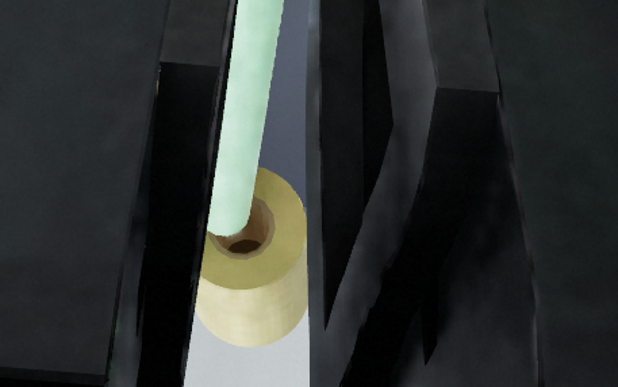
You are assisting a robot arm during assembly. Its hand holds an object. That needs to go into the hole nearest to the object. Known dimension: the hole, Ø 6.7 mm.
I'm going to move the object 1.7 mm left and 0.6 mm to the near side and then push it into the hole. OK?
No. That move goes the wrong way. Tilt the object's tail end 7° left and 4° to the near side, pivoting on its leading end. Shift the object 1.7 mm right and 0.6 mm to the near side. Then guide it straight in.
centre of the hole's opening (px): (241, 226)
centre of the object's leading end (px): (223, 211)
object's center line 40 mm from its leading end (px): (244, 59)
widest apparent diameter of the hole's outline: 57 px
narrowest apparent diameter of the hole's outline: 54 px
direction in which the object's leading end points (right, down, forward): [-0.05, 0.53, 0.85]
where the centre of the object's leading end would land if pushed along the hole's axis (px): (225, 223)
